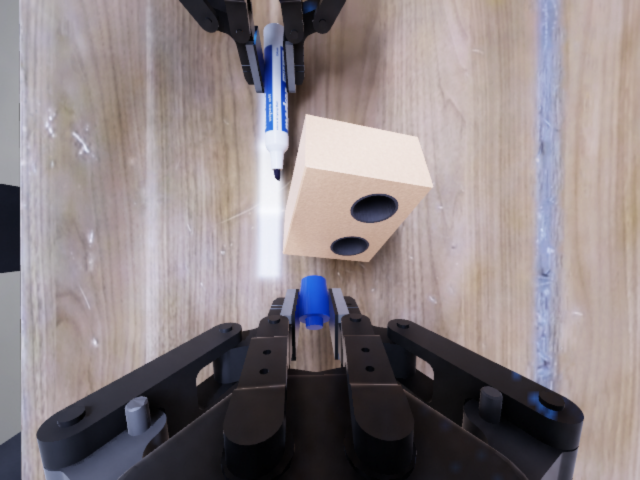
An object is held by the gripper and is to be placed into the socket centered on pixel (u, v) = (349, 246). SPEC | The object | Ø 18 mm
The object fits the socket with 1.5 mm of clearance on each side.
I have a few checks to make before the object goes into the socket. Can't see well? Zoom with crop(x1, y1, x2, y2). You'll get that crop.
crop(220, 200, 420, 400)
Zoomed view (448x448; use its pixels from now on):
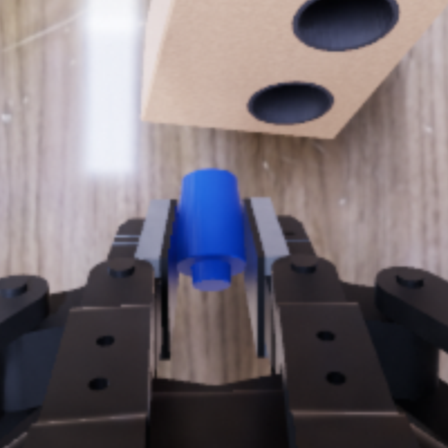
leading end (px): (209, 181)
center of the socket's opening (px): (290, 104)
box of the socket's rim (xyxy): [252, 84, 328, 122]
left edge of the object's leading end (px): (181, 182)
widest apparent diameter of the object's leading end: 57 px
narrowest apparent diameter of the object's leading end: 26 px
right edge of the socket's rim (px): (328, 102)
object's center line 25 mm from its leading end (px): (211, 272)
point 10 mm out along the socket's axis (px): (293, 136)
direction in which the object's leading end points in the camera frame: [-0.03, -0.82, 0.58]
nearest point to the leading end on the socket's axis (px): (295, 166)
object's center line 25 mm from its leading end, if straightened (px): (210, 274)
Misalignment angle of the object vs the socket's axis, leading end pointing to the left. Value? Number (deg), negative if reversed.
1
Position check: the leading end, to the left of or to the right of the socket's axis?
left
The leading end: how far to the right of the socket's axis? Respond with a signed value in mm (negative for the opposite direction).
-23
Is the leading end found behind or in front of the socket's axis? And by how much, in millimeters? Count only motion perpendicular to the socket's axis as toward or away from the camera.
behind, 7 mm
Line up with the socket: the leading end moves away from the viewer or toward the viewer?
toward
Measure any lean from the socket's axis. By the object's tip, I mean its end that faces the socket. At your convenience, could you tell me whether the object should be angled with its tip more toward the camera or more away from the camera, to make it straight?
Toward
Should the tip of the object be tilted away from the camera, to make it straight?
No
